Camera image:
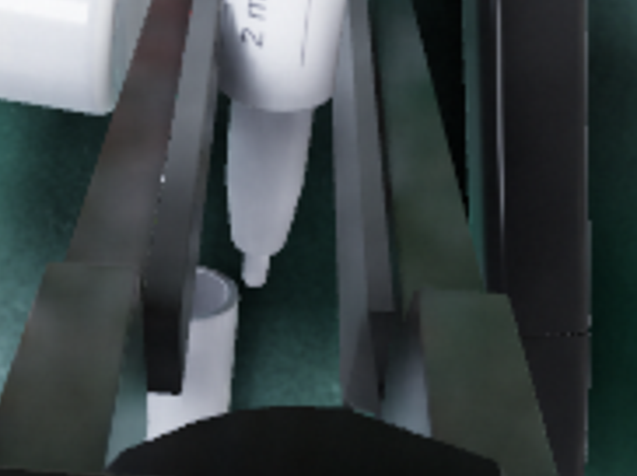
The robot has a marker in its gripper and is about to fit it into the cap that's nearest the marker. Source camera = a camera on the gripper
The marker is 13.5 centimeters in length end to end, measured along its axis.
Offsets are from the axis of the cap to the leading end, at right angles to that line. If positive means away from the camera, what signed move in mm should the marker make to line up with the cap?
+9.9 mm

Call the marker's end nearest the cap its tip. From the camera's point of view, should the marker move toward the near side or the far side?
Toward the far side.

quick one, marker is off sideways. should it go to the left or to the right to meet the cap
to the left

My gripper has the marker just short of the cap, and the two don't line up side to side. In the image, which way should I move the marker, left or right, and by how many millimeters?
Left, 9.1 mm

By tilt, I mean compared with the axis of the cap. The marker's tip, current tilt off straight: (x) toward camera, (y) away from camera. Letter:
y

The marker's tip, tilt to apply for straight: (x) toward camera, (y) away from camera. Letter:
x
